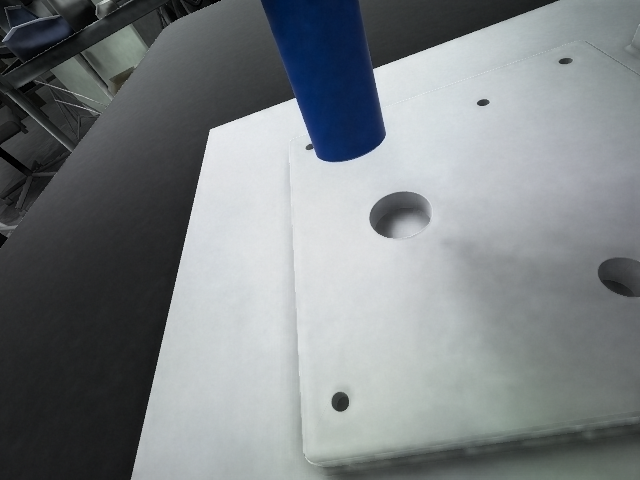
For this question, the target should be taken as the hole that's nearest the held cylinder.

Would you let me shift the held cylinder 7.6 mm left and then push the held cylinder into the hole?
Not yet. That move goes the wrong way. Swing the held cylinder's tail end 12.0° towards the camera, pivoting on its leading end. Move the held cylinder 7.6 mm right. Then slide it straight in.
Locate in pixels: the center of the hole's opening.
(399, 213)
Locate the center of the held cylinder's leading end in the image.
(350, 144)
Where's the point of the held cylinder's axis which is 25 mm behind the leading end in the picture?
(314, 16)
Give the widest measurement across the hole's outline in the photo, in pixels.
63 px
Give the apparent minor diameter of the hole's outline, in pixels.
46 px
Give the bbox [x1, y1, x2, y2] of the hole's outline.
[370, 191, 431, 238]
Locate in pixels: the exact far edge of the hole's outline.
(393, 192)
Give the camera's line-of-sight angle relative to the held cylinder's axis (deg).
66.4°
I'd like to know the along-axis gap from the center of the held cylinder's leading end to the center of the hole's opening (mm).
27.5 mm
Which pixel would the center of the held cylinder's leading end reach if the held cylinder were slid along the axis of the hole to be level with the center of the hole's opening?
(373, 221)
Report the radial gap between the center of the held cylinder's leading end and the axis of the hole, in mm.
7.7 mm
